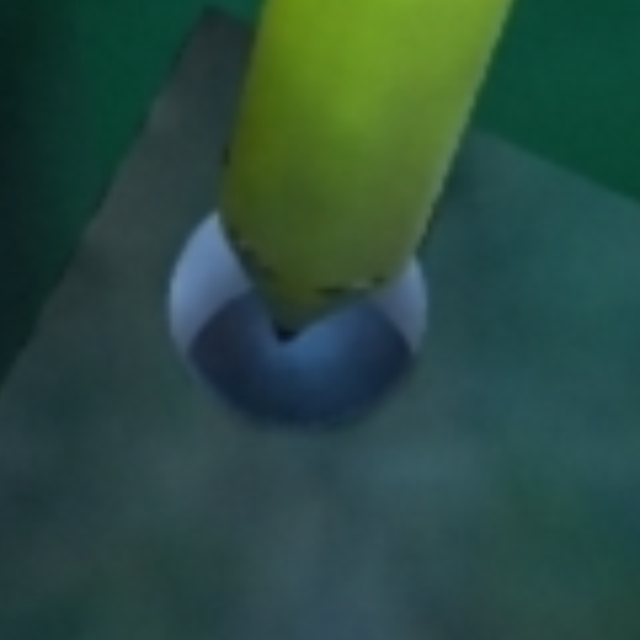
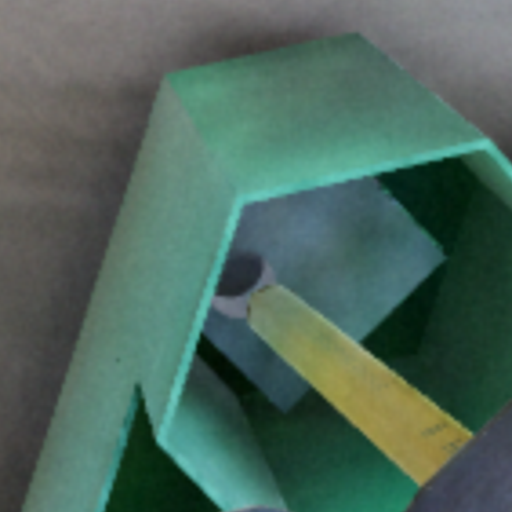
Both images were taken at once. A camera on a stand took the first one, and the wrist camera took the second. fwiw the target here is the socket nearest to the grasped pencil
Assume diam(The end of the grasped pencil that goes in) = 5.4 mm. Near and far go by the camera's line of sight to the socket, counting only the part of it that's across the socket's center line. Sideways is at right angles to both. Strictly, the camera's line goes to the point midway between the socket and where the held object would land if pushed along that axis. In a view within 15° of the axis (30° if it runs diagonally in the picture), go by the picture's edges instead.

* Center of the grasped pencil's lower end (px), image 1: [284, 335]
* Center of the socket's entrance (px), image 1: [297, 304]
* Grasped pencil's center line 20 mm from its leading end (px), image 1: [336, 163]
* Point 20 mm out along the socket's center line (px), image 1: [293, 120]
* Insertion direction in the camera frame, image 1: [0.00, 0.28, 0.96]
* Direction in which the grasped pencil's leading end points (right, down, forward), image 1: [-0.10, 0.27, 0.96]
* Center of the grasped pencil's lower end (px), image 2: [251, 292]
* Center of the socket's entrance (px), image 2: [240, 284]
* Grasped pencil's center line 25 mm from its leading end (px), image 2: [286, 323]
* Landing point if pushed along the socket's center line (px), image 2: [250, 290]
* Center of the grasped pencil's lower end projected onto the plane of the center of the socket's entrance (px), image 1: [284, 345]
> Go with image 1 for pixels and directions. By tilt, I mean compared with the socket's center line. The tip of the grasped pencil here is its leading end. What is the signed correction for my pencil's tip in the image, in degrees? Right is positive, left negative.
5.5°
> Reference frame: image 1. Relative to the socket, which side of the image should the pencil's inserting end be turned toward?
Right
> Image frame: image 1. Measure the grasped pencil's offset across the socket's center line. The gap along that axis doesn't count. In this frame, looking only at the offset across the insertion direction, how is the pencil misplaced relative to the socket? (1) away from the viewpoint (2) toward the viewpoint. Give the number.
2
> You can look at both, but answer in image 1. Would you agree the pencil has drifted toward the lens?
Yes
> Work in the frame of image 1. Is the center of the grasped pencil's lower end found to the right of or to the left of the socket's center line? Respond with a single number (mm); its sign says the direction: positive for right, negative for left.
-1
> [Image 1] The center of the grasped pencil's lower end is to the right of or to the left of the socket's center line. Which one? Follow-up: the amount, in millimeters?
1 mm left
